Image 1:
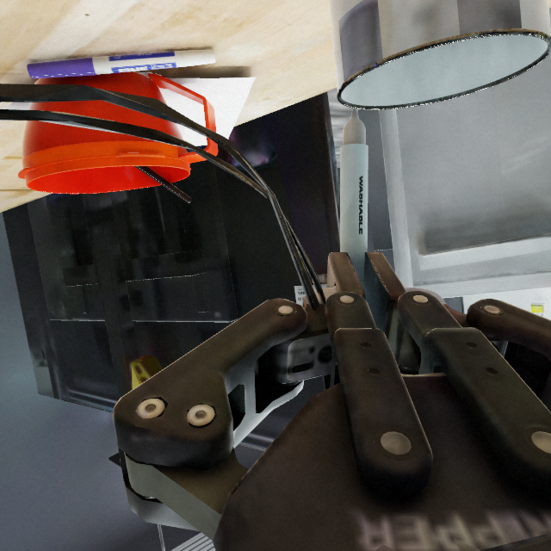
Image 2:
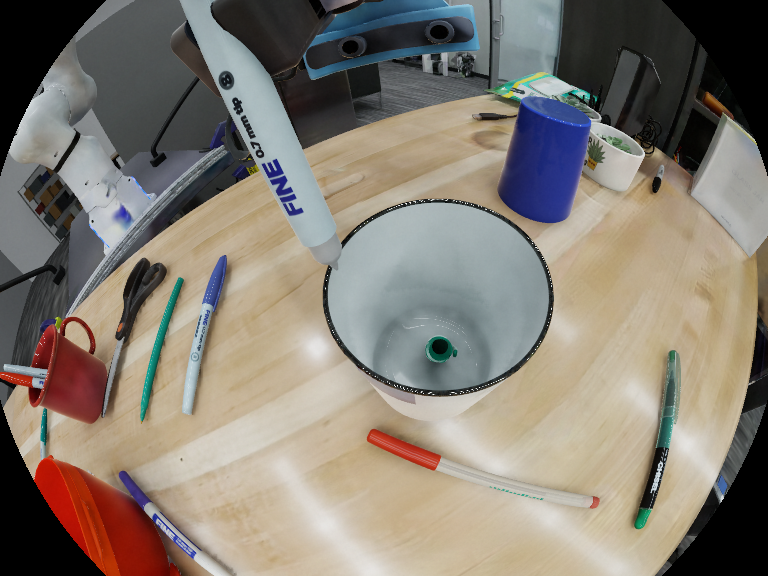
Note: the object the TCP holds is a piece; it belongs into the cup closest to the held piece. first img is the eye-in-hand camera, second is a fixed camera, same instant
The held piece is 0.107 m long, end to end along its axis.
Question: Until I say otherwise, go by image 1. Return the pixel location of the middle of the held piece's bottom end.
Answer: [354, 108]
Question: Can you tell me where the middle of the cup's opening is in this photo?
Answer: [436, 79]
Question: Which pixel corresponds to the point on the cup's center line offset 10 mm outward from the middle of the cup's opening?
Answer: [438, 107]
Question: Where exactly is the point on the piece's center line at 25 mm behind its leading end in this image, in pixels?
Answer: [353, 173]
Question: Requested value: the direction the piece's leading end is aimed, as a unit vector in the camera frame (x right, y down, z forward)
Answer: [0.00, -1.00, -0.04]
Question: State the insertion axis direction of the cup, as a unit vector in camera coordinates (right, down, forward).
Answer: [-0.12, -0.99, -0.10]
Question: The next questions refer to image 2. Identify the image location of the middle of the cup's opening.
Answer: [440, 274]
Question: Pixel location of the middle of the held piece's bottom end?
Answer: [337, 269]
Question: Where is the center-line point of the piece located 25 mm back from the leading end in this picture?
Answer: [301, 202]
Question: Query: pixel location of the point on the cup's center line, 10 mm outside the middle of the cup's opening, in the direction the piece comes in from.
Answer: [441, 252]
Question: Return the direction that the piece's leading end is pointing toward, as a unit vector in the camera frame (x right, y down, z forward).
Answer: [0.23, 0.61, 0.76]
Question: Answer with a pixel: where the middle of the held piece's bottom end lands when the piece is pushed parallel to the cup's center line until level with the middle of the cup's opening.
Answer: [341, 279]
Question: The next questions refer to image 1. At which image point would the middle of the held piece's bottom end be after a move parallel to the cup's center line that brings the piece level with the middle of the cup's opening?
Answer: [352, 94]
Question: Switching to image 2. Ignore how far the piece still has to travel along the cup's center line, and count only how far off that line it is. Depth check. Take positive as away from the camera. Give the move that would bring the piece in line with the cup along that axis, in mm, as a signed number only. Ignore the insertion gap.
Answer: -4.8
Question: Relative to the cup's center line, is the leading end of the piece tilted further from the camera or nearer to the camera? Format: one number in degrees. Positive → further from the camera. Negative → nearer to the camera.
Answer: -5.7
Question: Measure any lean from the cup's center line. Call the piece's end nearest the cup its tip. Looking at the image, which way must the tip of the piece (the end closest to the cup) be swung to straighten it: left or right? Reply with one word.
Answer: left
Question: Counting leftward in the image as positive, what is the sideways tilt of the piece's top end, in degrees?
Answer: 5.7°
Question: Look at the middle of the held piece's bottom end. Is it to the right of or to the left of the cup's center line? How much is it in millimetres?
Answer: 30.3 mm left
